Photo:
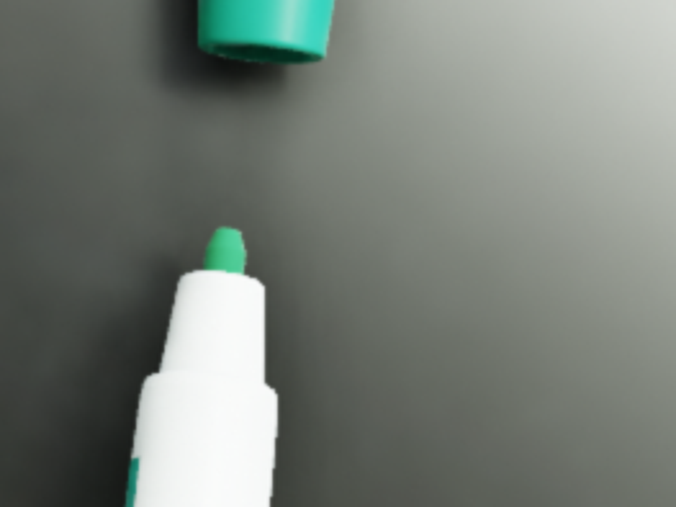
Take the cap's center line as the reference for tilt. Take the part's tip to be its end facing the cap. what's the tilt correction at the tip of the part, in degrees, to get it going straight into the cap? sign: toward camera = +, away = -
+15°
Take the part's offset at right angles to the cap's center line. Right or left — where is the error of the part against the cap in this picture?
Left
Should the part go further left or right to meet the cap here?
right
